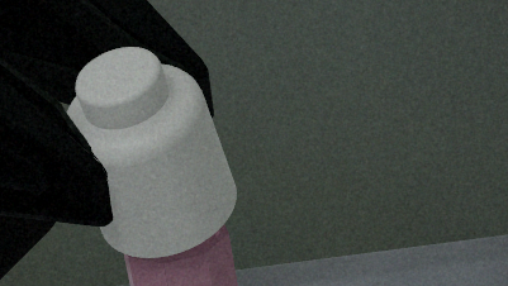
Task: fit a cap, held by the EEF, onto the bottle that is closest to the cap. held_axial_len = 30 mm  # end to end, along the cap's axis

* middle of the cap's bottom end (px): (168, 207)
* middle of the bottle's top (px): (174, 235)
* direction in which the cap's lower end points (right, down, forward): [0.27, 0.72, 0.64]
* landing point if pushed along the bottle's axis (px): (173, 234)
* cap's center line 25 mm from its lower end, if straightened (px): (142, 71)
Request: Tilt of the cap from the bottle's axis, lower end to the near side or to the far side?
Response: far side
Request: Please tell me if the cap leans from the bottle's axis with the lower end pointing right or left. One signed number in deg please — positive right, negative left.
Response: 8
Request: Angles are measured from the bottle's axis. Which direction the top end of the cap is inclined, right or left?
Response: It is inclined to the left.
